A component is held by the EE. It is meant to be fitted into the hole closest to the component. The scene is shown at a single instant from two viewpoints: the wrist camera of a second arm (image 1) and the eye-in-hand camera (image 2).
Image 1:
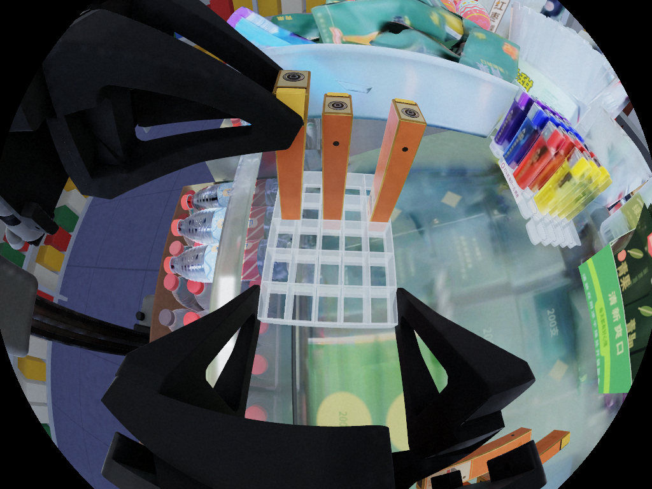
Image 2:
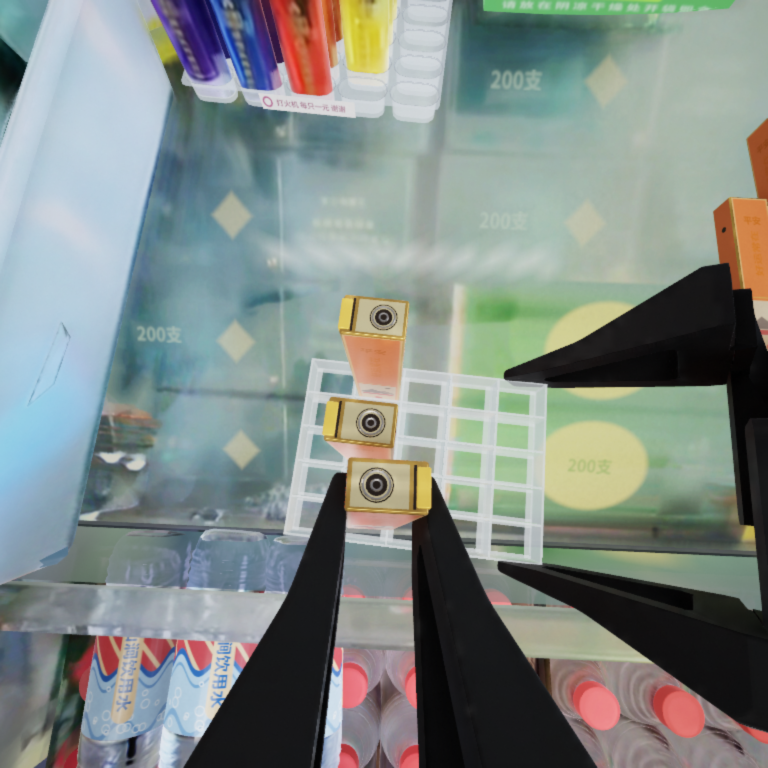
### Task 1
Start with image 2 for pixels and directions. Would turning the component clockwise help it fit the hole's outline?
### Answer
Yes.

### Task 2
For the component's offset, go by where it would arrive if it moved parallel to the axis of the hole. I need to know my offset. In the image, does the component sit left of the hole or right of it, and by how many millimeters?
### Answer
Right of it, 2.9 mm

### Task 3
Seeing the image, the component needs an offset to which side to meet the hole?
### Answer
The left

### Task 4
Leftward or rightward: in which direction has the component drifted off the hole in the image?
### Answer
Rightward

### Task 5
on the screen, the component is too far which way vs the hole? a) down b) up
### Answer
b

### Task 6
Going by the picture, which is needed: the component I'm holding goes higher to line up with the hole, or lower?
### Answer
lower

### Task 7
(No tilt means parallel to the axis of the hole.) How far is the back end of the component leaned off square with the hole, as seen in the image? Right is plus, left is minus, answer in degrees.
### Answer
5°

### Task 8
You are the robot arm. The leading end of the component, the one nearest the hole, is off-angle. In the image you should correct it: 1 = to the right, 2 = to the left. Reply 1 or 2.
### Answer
1

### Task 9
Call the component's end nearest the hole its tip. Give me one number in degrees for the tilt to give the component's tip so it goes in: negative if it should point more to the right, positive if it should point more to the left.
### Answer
-5°

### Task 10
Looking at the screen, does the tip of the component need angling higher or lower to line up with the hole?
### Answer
Higher
